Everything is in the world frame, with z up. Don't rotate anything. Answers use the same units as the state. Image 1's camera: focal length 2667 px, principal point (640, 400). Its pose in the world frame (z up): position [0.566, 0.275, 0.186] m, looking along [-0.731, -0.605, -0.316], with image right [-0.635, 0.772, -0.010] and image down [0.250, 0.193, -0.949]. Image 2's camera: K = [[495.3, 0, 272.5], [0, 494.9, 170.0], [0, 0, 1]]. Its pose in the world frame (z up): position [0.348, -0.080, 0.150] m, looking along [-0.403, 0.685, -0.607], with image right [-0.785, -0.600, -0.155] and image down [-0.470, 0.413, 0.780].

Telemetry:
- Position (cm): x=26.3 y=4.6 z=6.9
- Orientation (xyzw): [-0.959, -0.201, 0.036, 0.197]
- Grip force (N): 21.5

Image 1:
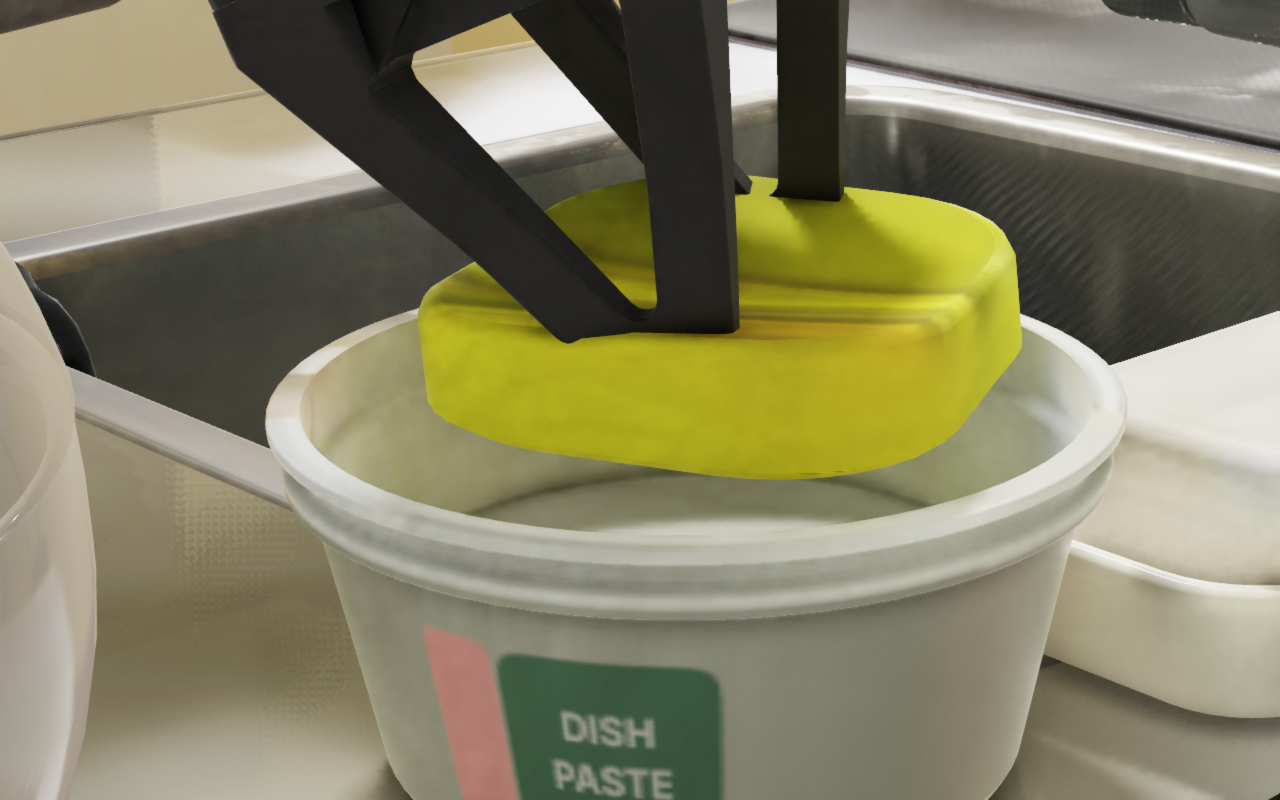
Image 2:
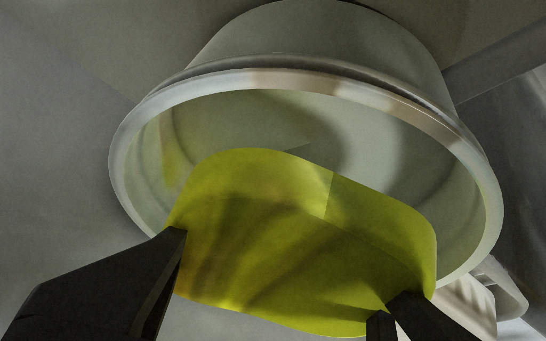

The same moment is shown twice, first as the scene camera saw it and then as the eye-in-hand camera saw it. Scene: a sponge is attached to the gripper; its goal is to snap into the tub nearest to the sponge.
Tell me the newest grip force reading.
21.5 N

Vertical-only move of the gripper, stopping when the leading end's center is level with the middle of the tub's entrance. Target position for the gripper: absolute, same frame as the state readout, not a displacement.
x=26.3 y=4.6 z=6.7

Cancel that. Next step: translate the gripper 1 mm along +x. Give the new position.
x=26.4 y=4.6 z=6.9
